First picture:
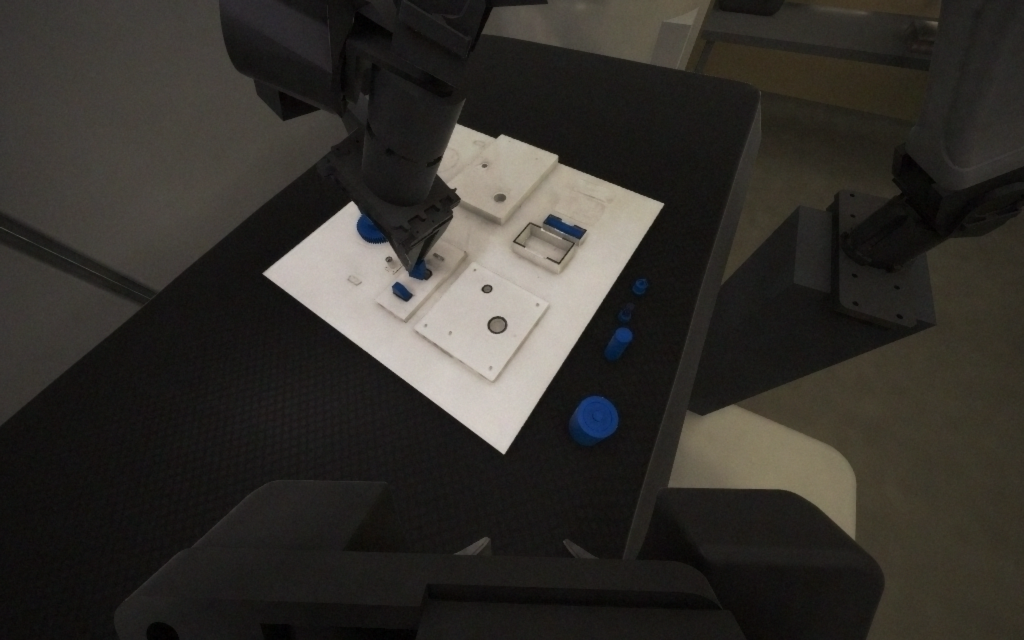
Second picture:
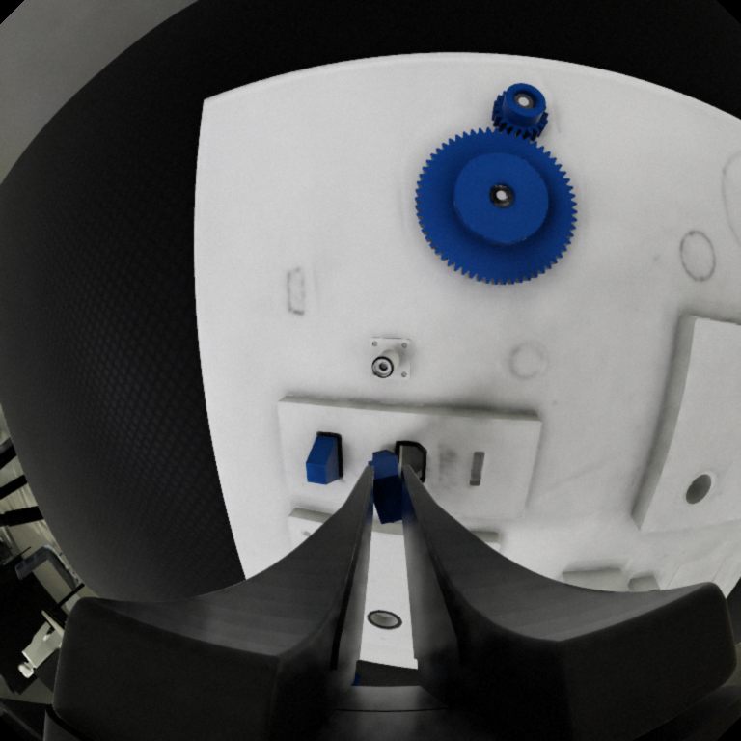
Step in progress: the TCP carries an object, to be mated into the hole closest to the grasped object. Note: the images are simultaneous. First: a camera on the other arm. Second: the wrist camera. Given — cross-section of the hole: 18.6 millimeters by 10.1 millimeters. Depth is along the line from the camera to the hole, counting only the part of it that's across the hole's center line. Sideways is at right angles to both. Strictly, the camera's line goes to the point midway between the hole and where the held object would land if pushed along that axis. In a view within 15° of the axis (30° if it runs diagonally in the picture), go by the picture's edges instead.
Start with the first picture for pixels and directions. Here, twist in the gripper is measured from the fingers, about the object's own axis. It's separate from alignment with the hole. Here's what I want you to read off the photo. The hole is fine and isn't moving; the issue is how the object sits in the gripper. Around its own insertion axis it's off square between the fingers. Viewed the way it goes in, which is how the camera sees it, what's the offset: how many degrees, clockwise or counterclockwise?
15 degrees counterclockwise
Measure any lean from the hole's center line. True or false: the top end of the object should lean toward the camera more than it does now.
True
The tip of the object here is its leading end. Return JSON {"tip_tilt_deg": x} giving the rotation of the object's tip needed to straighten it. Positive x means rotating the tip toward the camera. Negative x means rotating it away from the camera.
{"tip_tilt_deg": -6}
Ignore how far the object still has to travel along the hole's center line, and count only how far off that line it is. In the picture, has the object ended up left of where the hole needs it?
Yes
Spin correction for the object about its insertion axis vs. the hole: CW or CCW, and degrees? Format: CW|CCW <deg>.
CW 16
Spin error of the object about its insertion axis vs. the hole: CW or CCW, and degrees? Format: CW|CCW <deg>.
CCW 16
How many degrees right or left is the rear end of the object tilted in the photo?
10° right.
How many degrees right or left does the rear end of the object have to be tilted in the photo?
10° left.
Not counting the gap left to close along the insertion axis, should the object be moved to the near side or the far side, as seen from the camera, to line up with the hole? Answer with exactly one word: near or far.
far
